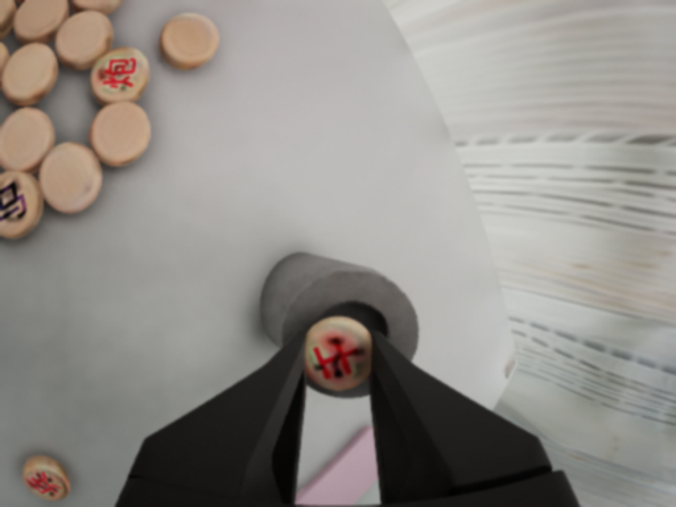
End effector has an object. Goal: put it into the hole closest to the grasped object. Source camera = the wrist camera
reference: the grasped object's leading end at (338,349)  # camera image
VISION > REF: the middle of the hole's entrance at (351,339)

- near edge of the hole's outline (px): (345,301)
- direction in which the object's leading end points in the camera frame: [-0.01, 0.00, 1.00]
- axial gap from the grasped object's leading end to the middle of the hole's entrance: 4.0 mm
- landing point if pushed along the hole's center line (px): (337,345)
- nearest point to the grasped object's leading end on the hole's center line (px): (351,343)
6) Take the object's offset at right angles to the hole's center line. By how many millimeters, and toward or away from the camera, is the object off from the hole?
1.6 mm away from the camera.
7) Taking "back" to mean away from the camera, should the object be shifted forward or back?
forward
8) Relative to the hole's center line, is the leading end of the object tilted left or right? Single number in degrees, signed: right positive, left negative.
0
